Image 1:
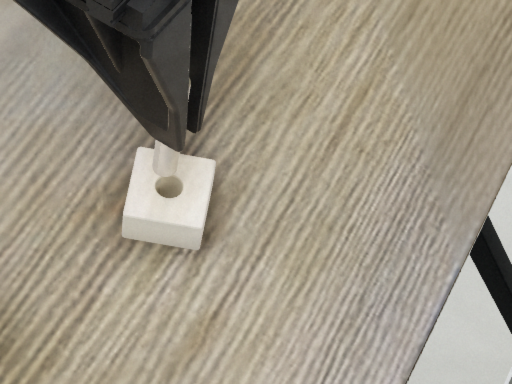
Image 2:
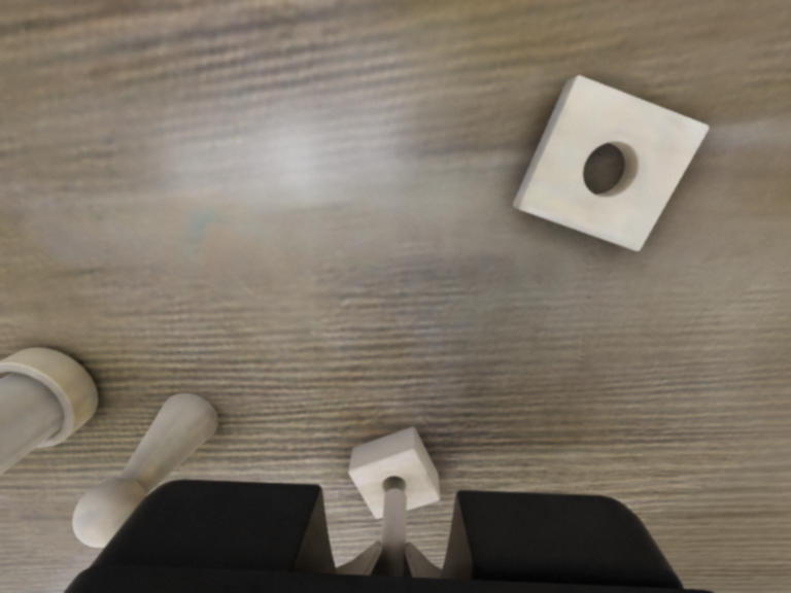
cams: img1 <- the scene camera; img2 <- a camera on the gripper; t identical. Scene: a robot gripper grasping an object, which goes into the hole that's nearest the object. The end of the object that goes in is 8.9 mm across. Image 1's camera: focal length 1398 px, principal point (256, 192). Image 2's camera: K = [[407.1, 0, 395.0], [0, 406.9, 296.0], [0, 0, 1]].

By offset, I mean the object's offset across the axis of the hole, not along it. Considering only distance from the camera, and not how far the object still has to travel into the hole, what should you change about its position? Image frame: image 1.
Move it closer to the camera
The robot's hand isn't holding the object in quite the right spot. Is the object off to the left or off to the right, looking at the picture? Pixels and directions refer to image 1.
It's off to the left.
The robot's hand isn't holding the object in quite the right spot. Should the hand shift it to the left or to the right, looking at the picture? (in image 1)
It should shift it to the right.
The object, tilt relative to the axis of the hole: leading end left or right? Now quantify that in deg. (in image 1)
0.8° left
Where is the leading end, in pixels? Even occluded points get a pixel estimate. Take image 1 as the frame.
(164, 167)
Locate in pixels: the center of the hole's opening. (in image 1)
(169, 185)
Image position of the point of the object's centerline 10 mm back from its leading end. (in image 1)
(166, 151)
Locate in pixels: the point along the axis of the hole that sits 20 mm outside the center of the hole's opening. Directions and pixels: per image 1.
(172, 152)
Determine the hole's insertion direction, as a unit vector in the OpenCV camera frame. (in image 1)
[-0.11, 0.56, 0.82]
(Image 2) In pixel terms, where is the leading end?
(395, 496)
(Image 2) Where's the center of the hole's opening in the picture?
(394, 486)
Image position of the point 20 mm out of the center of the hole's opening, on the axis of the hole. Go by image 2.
(392, 527)
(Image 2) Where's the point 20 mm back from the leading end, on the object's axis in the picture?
(393, 542)
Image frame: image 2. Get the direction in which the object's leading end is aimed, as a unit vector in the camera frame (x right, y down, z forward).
[0.04, -0.35, 0.94]
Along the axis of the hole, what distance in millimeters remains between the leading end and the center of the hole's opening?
8.0 mm
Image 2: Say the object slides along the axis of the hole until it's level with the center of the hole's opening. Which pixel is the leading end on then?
(396, 480)
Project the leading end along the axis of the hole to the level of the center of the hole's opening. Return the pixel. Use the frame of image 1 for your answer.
(163, 180)
